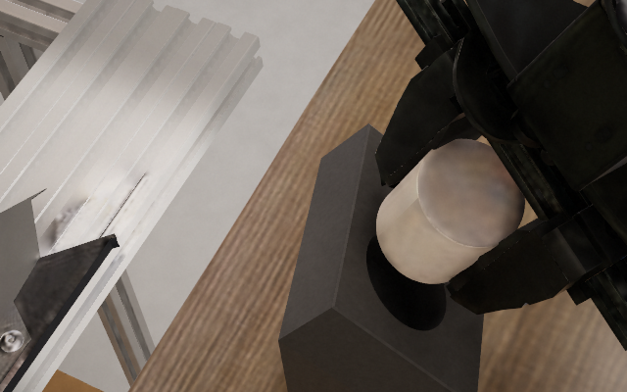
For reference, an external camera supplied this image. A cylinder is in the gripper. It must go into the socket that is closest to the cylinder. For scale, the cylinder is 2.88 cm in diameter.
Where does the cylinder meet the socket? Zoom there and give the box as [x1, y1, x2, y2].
[320, 80, 580, 340]
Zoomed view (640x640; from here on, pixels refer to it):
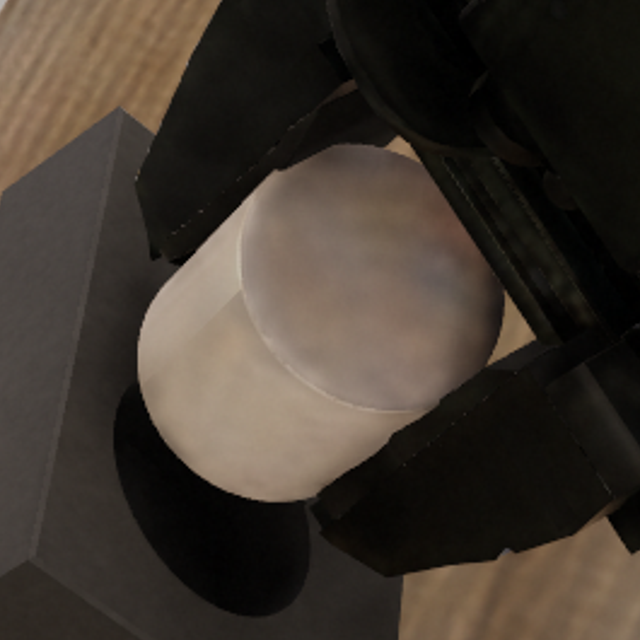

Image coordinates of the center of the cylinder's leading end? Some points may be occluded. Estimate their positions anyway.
(260, 376)

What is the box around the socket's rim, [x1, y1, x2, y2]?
[114, 369, 310, 617]

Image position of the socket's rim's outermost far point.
(279, 449)

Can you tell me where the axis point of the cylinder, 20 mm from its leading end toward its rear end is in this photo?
(332, 312)

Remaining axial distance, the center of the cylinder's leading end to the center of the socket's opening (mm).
11 mm

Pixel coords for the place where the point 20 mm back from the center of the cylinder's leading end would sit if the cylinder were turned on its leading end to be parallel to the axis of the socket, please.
(395, 292)

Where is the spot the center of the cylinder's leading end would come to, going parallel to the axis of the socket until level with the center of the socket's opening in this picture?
(188, 421)

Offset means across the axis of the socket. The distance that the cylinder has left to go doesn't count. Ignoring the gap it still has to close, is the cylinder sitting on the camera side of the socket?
No

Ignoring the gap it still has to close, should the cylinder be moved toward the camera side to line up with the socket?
Yes

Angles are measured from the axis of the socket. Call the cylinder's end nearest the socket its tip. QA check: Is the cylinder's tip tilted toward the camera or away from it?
The tip is tilted 27° away from the camera.

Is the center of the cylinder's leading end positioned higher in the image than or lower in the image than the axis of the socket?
higher

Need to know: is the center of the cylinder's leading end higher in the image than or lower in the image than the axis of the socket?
higher
